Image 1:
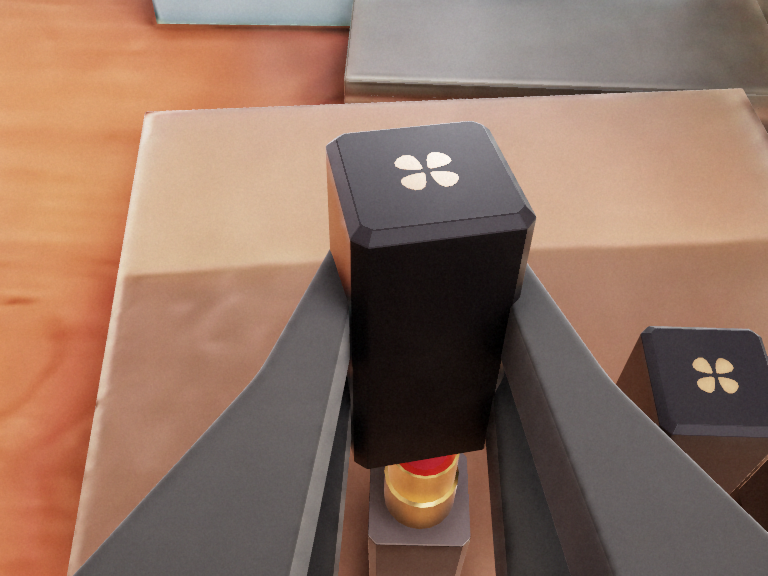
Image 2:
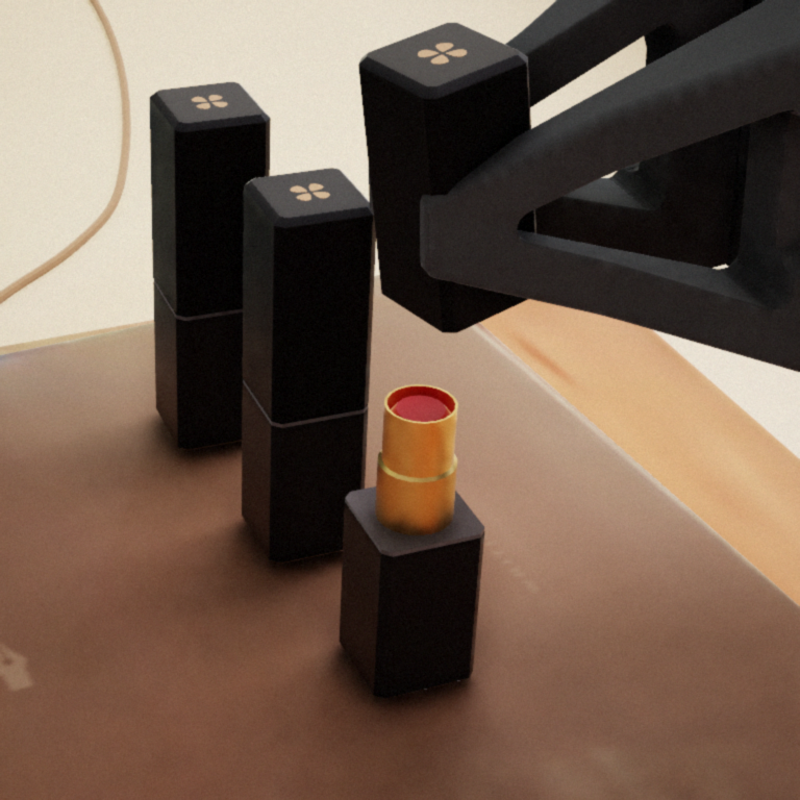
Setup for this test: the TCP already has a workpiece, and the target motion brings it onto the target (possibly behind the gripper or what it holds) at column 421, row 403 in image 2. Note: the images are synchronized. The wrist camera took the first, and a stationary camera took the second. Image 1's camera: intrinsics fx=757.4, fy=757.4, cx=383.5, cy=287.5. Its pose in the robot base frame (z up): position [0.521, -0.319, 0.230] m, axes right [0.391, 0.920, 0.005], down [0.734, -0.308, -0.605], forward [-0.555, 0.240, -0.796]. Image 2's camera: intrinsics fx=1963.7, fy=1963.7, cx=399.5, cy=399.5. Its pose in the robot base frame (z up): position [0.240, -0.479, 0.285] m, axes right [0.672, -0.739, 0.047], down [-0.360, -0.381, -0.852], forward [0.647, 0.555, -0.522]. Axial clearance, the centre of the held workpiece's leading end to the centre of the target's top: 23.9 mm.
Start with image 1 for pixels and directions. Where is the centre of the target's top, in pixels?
[424, 444]
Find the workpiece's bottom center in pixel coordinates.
[409, 402]
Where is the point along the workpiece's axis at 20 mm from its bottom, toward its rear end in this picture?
[416, 313]
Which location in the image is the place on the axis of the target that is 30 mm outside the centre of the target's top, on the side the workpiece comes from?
[434, 357]
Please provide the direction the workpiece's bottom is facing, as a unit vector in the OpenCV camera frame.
[-0.02, 0.71, 0.71]
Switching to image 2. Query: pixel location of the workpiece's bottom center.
[460, 290]
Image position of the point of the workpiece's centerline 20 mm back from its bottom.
[452, 186]
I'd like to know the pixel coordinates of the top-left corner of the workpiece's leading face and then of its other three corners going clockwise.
[375, 289], [470, 247], [545, 291], [448, 336]
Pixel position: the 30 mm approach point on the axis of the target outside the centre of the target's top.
[430, 253]
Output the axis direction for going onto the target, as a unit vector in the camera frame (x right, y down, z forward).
[-0.05, 0.85, 0.52]
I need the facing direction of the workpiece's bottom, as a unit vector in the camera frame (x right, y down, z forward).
[0.08, 0.83, 0.56]
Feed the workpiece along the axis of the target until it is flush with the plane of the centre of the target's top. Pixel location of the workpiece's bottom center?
[451, 409]
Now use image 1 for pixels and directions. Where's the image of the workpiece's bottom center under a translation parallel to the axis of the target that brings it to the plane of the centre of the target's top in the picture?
[405, 466]
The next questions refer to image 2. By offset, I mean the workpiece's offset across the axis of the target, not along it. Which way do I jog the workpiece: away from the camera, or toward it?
away
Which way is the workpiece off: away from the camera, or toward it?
toward
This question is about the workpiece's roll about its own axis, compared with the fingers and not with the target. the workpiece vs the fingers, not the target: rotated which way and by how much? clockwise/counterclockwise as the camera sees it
counterclockwise, 13°
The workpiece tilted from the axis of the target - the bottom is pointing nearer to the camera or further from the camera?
further
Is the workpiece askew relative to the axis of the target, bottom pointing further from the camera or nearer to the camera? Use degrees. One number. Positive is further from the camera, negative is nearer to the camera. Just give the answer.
3
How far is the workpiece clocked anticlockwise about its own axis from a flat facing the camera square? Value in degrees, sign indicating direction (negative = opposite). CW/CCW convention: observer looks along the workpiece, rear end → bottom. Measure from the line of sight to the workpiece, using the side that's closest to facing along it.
36
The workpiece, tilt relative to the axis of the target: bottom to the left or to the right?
right
